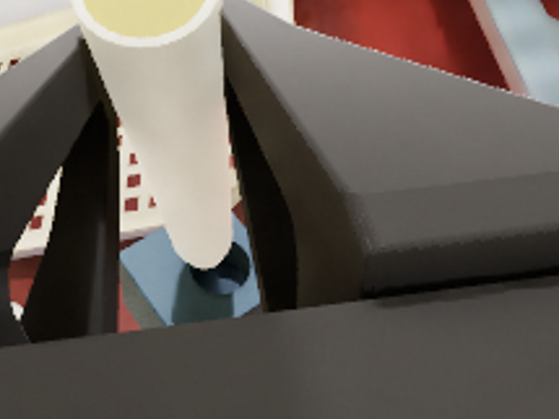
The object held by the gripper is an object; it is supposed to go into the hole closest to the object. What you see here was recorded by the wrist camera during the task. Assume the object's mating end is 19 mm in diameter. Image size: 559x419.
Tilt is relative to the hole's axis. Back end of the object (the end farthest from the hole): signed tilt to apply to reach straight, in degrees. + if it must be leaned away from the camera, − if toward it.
15°
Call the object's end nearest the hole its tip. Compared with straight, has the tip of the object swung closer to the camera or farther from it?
farther
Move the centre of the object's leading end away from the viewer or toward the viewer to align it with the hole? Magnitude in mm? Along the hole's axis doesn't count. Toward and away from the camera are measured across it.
4.3 mm toward
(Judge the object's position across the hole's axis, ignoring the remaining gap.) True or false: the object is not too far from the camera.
False
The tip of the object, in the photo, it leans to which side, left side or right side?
right
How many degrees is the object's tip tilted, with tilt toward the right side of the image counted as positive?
4°
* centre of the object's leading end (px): (204, 247)
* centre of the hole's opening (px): (220, 265)
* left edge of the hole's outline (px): (189, 263)
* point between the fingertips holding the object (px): (161, 41)
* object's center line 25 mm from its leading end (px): (200, 227)
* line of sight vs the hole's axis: 27 degrees
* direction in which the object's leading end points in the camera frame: [0.00, 0.39, 0.92]
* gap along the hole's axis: 4.1 mm
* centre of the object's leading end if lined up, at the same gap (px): (220, 259)
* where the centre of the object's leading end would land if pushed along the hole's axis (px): (204, 252)
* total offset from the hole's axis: 7.1 mm
